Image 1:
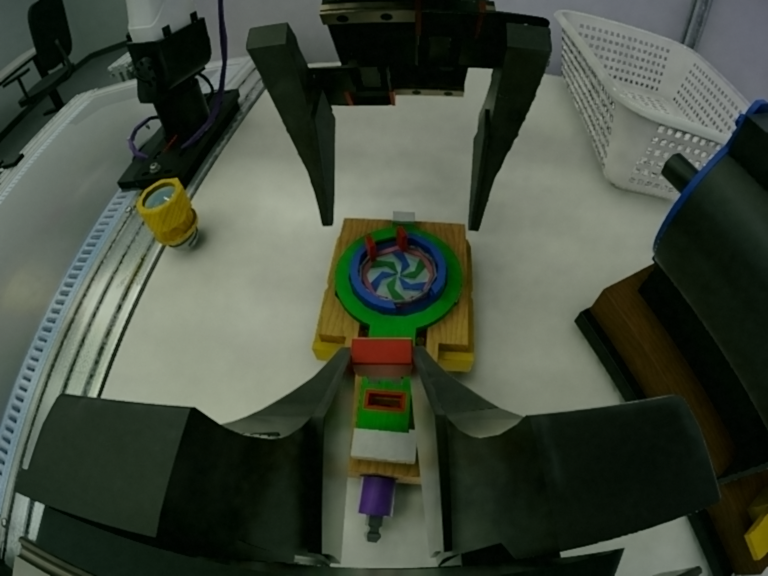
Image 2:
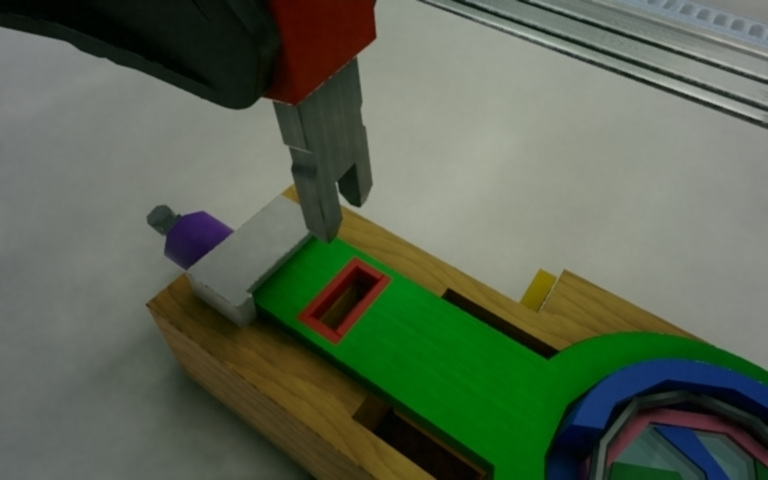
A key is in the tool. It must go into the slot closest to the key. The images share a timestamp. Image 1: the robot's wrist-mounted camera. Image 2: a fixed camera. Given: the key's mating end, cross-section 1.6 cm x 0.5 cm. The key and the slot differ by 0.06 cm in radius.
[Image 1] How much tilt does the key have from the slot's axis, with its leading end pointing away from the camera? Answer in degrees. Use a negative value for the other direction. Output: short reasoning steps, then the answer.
If it were straight, the key would be seen about 21° from end-on
It's seen about 12° from end-on
Its back end leans 21 - 12 = 9° nearer to the camera, so its leading end points further from the camera
Final answer: 9
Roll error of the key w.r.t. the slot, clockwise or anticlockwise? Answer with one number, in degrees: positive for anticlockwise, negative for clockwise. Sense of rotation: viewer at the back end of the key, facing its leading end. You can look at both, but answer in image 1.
5
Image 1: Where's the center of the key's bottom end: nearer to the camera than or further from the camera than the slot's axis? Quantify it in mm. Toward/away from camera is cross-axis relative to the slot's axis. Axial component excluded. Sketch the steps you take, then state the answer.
Image 1: leading end at [386, 381], slot at [385, 400]
Image 2: leading end at [343, 220], slot at [346, 297]
Let g be the gap along the axis, d the offset away from image 1's camera, and s the offset to the right in image 1
s ≈ 1.6 mm
In image 1 it looks 9.2 mm out along the axis: 0.31 g + 0.95 d - 0.01 s = 9.2
In image 2 it looks 14.9 mm out along the axis: 0.55 g - 0.35 d - 0.76 s = 14.9
Solving: g = 29.4 mm, d = 0.1 mm
Final answer: Further, 0.1 mm
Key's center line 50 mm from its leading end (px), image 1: [382, 352]
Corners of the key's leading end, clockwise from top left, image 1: [371, 377], [401, 377], [401, 384], [370, 384]
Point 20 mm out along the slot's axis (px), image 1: [383, 388]
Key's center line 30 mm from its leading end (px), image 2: [316, 75]
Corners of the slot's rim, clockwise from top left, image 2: [356, 267], [377, 280], [334, 330], [312, 316]
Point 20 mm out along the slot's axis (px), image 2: [346, 244]
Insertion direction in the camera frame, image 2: [-0.06, 0.64, 0.76]
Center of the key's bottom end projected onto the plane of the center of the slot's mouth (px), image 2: [343, 303]
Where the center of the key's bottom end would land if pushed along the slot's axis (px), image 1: [387, 399]
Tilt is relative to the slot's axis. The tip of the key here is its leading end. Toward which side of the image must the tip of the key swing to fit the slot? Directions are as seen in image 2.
Left
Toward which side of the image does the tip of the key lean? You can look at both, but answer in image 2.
Right
